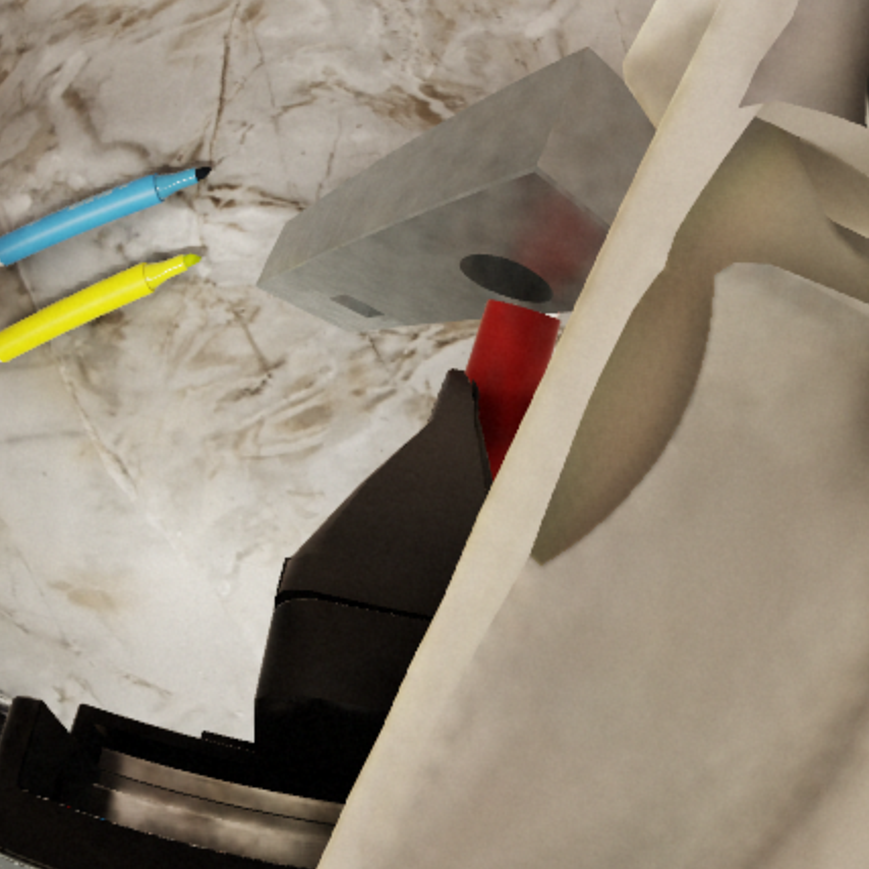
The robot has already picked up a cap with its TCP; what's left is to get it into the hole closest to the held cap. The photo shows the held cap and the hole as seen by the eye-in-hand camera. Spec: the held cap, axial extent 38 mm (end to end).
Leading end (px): (524, 310)
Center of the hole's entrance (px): (505, 279)
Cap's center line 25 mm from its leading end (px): (490, 428)
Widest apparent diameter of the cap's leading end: 77 px
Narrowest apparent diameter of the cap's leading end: 5 px
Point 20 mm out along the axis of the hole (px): (473, 365)
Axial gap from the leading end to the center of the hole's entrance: 7 mm
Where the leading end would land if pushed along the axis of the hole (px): (535, 281)
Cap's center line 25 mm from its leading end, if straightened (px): (482, 425)

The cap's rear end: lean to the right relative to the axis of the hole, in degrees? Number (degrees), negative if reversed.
4

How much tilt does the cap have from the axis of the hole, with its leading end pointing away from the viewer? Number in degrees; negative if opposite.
-15

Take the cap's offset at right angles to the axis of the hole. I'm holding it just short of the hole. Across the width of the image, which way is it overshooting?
To the right.

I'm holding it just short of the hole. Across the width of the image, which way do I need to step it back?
To the left.

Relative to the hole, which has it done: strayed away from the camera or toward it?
toward
